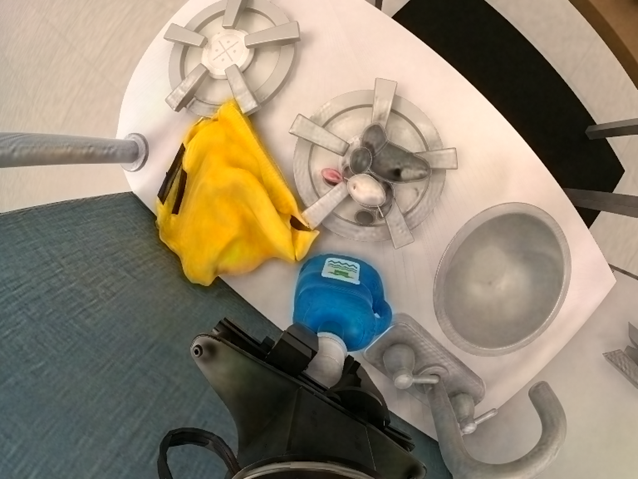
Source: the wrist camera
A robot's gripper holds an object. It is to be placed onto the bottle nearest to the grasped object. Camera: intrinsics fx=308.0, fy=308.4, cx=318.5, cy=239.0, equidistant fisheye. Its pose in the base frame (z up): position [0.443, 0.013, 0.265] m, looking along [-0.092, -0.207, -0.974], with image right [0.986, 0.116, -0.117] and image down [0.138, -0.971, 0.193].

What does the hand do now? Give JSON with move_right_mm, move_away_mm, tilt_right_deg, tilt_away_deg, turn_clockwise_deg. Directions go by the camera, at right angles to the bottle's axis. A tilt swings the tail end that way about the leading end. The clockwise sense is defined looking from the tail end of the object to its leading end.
{"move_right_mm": 1.6, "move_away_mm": -3.0, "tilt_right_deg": -2, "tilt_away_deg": 9, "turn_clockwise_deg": 0}

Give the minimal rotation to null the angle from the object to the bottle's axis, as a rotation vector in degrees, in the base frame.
[8, -2, 0]

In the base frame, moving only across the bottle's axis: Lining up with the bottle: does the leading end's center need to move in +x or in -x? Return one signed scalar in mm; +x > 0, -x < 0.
2

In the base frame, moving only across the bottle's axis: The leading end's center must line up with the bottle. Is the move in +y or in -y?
+y

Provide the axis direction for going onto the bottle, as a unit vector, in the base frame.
[0.00, 0.00, -1.00]

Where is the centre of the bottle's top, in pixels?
(329, 342)

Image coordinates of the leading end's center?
(324, 352)

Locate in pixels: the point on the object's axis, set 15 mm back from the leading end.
(323, 364)

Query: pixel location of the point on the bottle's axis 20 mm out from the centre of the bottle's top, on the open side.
(325, 361)

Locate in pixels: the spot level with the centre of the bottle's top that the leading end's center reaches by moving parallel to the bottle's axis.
(325, 346)

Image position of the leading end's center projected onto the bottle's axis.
(328, 348)
